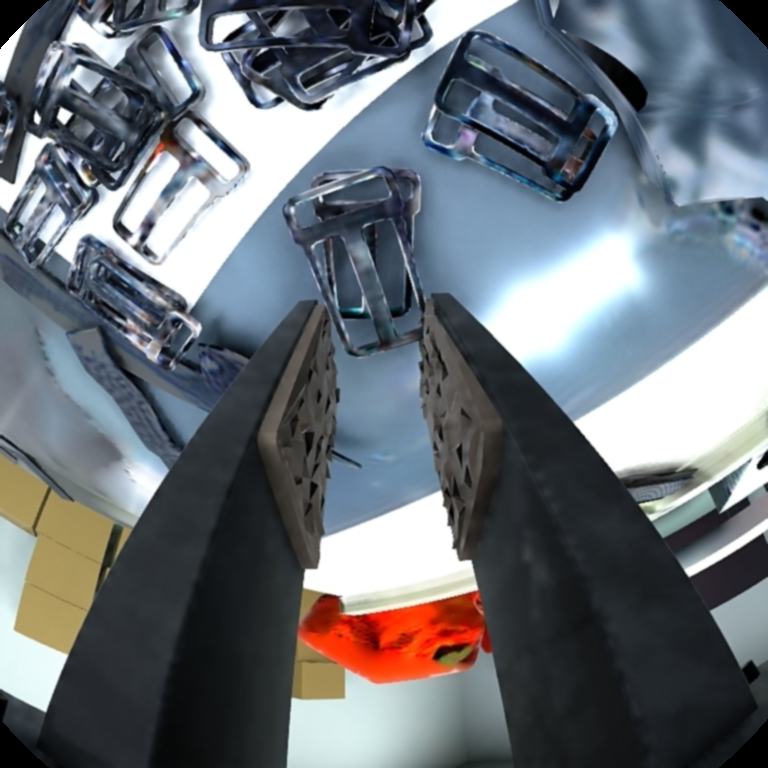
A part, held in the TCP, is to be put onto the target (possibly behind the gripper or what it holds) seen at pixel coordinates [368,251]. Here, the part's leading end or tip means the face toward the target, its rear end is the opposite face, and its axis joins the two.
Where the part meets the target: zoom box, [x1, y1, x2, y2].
[200, 100, 520, 420]
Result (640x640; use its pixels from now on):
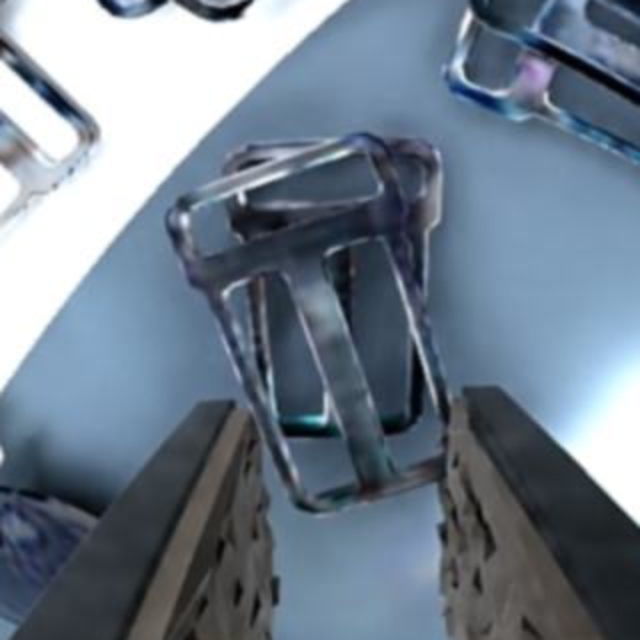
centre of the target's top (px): [336, 303]
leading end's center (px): [329, 333]
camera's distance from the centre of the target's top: 7.7 cm
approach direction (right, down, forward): [-0.03, -0.70, 0.71]
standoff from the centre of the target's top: 7.2 mm
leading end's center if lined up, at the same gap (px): [336, 331]
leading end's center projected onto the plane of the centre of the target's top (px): [330, 304]
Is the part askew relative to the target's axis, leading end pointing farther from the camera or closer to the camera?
farther
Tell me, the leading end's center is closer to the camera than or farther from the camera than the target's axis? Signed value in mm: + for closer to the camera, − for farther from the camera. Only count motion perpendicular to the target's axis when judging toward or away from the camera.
-0.2
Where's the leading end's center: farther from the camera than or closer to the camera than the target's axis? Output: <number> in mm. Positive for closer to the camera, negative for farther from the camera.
-0.2
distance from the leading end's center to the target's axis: 0.7 mm
